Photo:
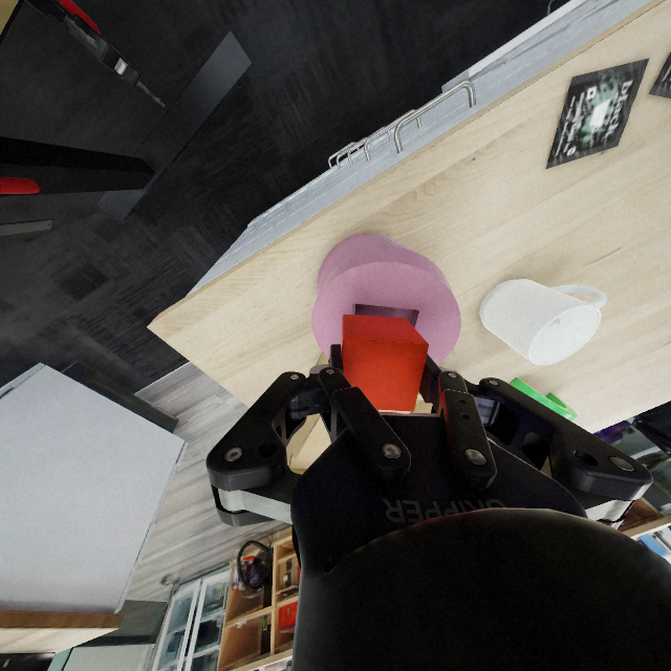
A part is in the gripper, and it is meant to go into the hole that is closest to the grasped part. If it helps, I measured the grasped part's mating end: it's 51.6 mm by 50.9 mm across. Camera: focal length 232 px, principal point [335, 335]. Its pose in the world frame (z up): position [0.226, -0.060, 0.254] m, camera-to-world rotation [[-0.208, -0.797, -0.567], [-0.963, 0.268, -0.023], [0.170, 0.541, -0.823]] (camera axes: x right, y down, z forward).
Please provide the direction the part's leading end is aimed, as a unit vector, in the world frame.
[-0.24, -0.15, -0.96]
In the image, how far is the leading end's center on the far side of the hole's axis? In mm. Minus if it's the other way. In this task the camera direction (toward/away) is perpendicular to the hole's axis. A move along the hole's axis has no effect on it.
+2
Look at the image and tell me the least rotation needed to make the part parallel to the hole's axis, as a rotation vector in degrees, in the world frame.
[-13, -14, 5]
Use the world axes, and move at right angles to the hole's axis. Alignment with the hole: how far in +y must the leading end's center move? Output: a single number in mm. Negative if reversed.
-7
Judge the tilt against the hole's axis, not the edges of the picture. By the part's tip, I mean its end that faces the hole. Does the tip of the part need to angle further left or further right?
Further right
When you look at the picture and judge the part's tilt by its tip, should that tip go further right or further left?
The tip should go further right.
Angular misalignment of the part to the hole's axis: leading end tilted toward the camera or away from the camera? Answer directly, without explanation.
away
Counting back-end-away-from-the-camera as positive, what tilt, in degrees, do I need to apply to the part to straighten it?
17 degrees
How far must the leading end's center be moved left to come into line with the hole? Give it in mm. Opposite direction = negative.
-7
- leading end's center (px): [370, 344]
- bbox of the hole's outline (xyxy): [349, 303, 419, 358]
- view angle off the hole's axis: 37°
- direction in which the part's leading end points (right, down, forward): [0.03, -0.37, 0.93]
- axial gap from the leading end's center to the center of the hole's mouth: 15 mm
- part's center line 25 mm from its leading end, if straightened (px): [368, 366]
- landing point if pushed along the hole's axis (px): [372, 333]
